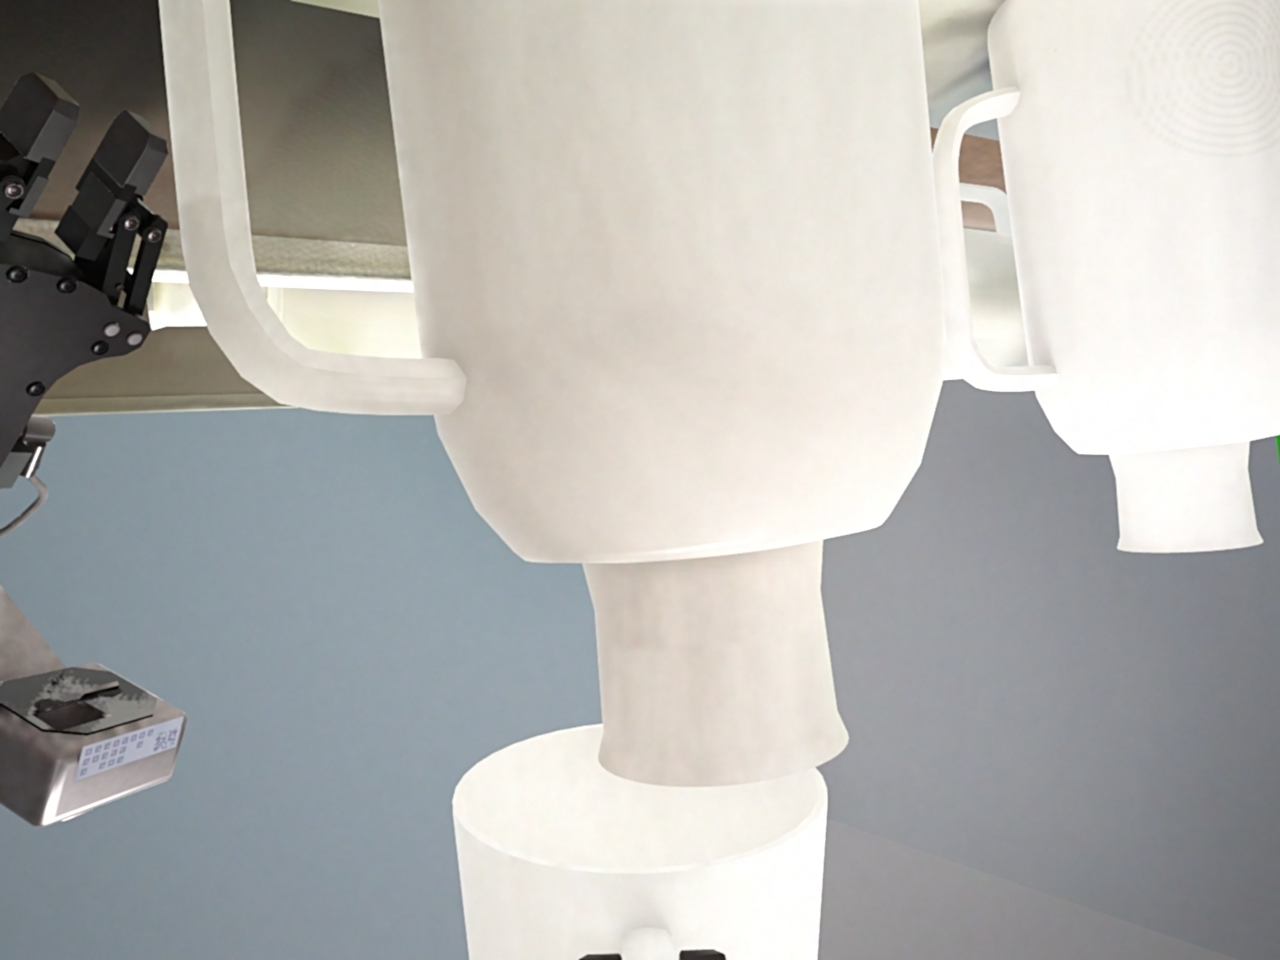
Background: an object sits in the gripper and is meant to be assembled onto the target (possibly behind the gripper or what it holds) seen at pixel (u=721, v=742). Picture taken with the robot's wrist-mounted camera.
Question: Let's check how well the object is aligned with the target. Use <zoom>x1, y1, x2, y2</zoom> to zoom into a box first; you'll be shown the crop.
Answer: <zoom>240, 190, 1010, 960</zoom>
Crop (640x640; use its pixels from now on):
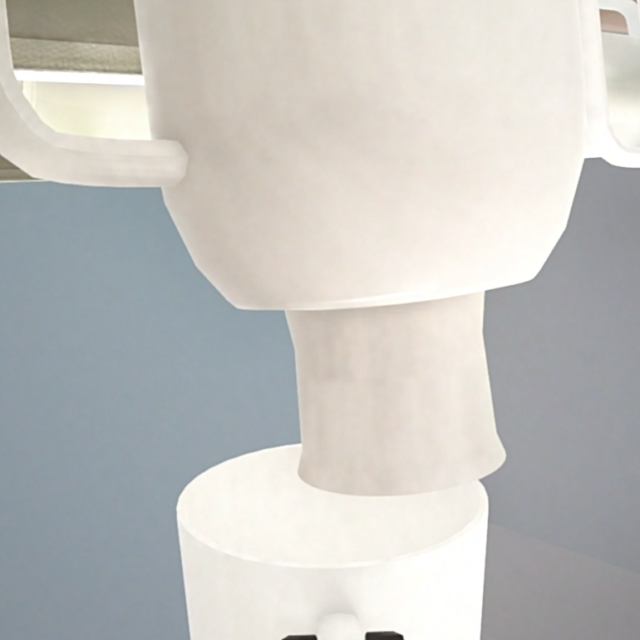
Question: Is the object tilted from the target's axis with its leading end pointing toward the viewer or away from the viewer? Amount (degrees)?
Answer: 3° toward
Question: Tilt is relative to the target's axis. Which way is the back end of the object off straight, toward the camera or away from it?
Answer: Away from the camera, by 3°.
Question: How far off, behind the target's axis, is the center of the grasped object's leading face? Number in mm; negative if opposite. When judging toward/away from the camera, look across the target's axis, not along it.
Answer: -0.9
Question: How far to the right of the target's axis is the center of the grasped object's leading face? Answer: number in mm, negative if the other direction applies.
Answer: -21.1
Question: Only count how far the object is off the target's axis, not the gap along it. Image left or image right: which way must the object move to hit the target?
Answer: Image right
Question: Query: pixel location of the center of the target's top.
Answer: [399, 459]
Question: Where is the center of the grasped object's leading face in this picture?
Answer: [332, 491]
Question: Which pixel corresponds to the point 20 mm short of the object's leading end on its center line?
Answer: [333, 557]
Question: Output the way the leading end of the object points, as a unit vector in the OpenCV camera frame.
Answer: [-0.02, -1.00, -0.05]
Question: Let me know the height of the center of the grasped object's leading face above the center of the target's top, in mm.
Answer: 7.4
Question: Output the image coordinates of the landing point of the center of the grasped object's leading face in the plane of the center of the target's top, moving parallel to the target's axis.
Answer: [329, 467]
